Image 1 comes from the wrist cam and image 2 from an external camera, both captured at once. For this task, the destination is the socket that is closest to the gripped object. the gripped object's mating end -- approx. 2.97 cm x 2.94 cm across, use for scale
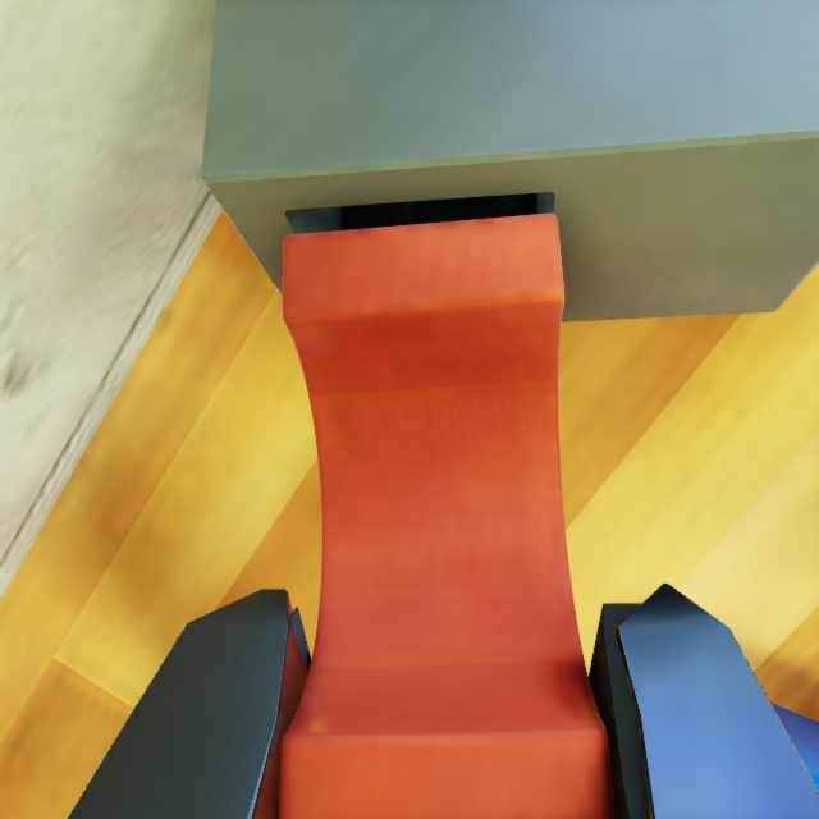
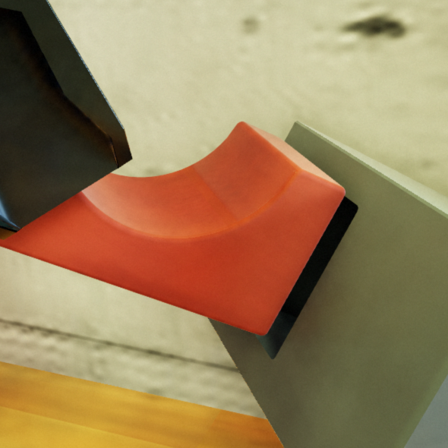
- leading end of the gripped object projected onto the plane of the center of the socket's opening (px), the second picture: (290, 238)
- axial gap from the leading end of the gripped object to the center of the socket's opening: 3.4 mm
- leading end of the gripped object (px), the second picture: (275, 231)

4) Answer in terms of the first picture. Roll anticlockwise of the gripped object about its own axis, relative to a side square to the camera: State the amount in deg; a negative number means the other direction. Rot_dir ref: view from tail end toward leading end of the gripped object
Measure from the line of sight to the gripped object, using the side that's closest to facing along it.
3
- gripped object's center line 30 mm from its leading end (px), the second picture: (131, 171)

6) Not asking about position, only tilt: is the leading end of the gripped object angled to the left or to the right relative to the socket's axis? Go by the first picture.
left

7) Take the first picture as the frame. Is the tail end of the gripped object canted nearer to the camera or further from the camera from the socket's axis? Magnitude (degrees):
further, 1°
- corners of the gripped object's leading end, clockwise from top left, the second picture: (282, 138), (349, 190), (266, 339), (214, 264)
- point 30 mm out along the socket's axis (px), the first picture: (431, 491)
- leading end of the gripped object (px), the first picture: (427, 278)
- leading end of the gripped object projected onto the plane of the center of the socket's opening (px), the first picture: (427, 254)
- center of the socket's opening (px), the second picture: (283, 250)
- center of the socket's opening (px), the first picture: (429, 263)

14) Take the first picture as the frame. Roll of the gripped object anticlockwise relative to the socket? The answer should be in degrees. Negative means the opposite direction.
-1

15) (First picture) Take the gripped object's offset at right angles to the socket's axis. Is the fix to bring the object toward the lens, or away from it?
Away from the lens, 2.7 mm.

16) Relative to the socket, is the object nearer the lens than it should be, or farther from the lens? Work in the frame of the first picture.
Nearer
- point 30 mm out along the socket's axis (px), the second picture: (141, 188)
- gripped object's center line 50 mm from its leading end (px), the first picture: (447, 704)
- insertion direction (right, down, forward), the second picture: [0.85, 0.40, 0.34]
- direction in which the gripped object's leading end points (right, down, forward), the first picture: [-0.04, -0.96, 0.27]

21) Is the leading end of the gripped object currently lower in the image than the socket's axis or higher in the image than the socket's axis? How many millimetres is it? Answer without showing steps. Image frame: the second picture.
higher, 2.7 mm

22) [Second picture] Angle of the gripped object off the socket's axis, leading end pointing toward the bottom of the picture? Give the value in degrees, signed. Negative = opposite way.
-1

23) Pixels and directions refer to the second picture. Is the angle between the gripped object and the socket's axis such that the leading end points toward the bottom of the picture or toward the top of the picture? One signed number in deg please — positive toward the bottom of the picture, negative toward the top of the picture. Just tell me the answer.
-1
